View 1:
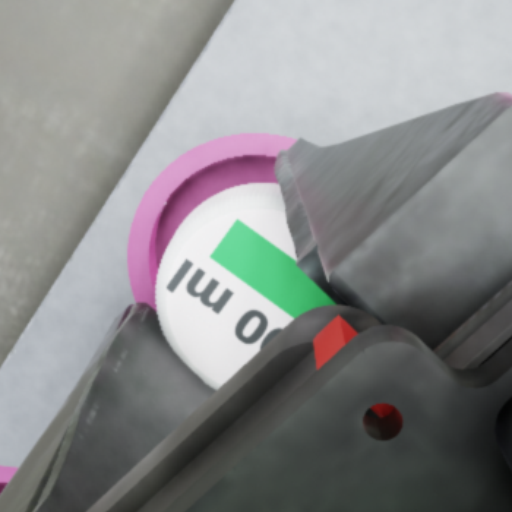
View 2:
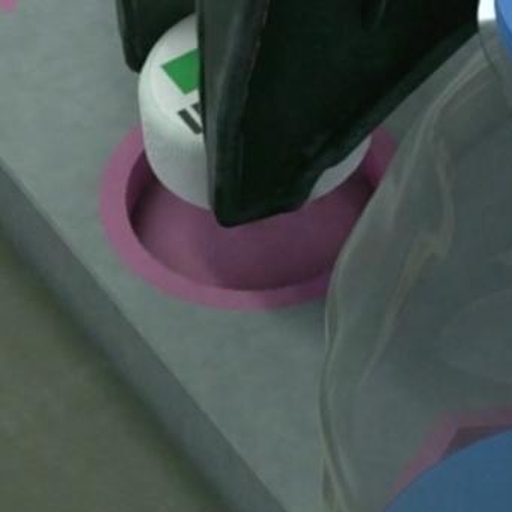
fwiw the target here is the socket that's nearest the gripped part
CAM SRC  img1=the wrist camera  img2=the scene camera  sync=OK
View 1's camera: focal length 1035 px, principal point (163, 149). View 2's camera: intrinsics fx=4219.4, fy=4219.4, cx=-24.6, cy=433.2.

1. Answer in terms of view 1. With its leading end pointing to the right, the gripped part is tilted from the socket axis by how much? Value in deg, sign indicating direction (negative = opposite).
1

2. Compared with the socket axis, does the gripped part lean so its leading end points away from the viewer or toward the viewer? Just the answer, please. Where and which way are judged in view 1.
Away

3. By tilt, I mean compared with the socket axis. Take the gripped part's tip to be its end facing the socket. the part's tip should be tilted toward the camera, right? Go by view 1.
yes
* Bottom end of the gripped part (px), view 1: (264, 283)
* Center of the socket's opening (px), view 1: (256, 262)
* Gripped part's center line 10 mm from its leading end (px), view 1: (260, 298)
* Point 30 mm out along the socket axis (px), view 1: (242, 319)
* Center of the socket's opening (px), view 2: (254, 193)
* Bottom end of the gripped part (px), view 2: (258, 131)
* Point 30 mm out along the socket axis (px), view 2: (245, 47)
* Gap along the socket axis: 11.2 mm
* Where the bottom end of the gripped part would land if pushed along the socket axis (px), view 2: (261, 183)
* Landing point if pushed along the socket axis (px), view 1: (268, 264)
